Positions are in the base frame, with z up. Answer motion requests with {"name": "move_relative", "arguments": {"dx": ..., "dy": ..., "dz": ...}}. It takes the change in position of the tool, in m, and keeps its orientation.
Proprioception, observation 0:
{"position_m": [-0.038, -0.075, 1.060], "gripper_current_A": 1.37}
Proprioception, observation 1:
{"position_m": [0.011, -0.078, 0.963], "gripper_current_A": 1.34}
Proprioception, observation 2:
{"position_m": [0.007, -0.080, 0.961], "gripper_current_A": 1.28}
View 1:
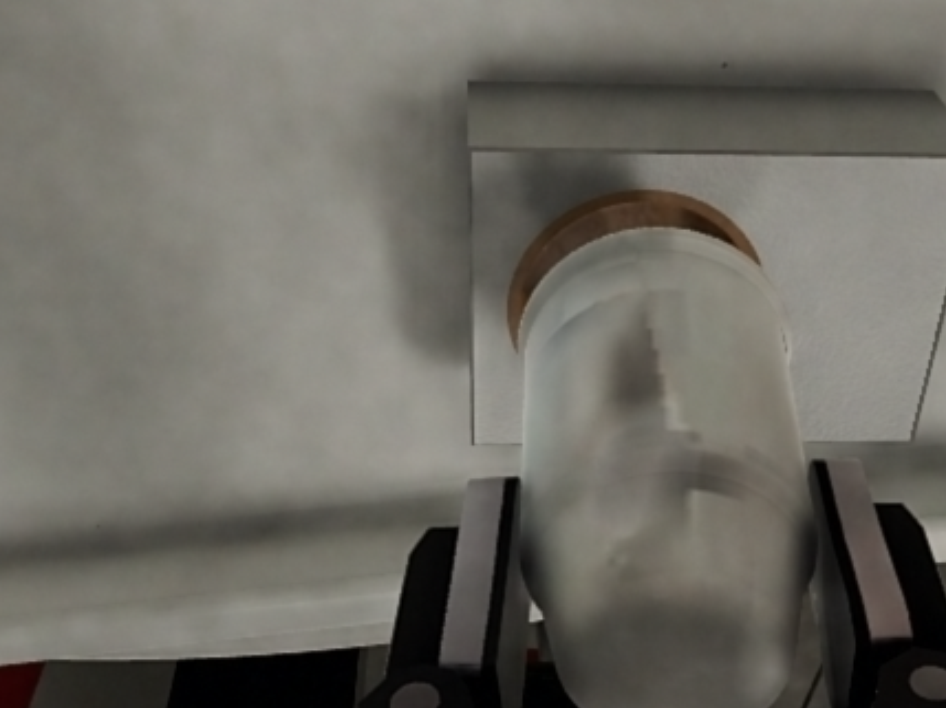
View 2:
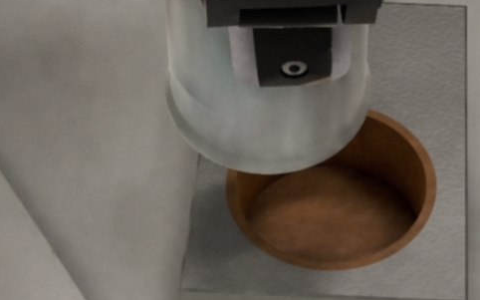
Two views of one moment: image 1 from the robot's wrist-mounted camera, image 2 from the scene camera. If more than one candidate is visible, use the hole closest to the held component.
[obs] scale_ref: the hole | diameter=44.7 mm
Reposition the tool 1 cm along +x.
{"name": "move_relative", "arguments": {"dx": 0.010, "dy": 0.000, "dz": 0.000}}
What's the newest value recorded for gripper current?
1.28 A
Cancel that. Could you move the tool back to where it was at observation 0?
{"name": "move_relative", "arguments": {"dx": -0.045, "dy": 0.005, "dz": 0.099}}
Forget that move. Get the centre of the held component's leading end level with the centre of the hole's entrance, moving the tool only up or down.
{"name": "move_relative", "arguments": {"dx": 0.000, "dy": 0.000, "dz": -0.034}}
